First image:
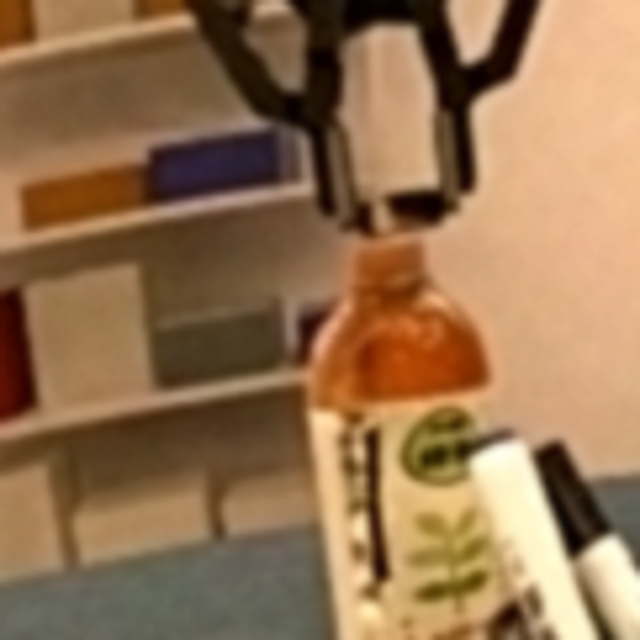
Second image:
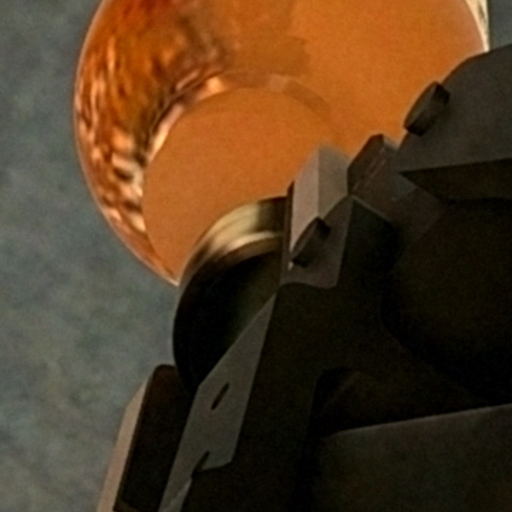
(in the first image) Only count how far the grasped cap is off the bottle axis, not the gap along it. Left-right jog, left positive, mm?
6 mm
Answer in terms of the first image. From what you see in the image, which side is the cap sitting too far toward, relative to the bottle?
The right
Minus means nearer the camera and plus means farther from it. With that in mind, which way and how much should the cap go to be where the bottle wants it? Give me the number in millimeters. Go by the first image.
-12 mm
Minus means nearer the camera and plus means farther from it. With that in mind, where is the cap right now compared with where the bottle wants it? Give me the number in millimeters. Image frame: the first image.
+12 mm
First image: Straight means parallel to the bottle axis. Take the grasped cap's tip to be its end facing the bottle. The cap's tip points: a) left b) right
b
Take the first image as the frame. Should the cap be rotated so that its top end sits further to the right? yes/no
yes
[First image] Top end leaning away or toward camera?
away
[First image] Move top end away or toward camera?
toward
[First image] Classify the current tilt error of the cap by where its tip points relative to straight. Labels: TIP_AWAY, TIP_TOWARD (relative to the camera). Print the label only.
TIP_TOWARD
